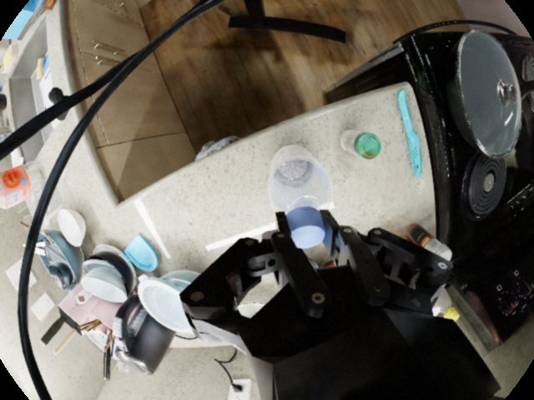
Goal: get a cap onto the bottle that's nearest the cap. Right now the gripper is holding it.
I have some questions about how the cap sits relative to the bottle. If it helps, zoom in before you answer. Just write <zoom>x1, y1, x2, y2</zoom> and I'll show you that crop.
<zoom>250, 140, 350, 240</zoom>
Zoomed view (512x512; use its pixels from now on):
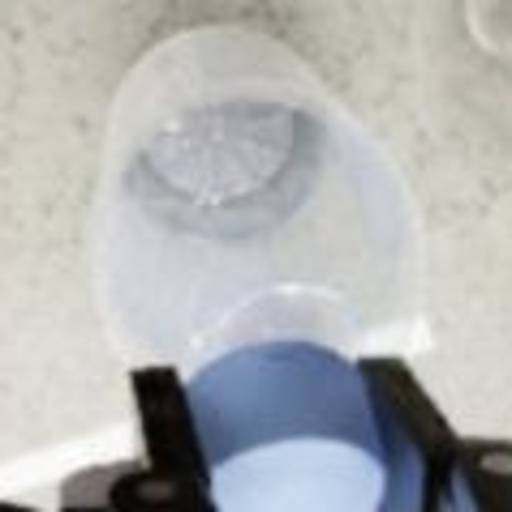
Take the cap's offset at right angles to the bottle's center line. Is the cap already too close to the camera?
Yes
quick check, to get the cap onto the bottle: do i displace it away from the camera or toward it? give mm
away from the camera, 7 mm
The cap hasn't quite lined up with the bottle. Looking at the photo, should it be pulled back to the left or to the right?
It should be pulled back to the right.
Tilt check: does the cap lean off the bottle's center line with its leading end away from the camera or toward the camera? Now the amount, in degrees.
toward, 24°
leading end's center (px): (269, 406)
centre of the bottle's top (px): (297, 397)
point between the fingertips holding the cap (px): (264, 418)
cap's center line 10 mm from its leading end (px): (279, 457)
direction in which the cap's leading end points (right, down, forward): [-0.04, -0.69, 0.72]
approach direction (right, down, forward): [0.06, -0.34, 0.94]
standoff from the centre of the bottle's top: 15 mm
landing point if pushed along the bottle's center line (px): (261, 369)
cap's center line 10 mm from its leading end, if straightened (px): (276, 435)
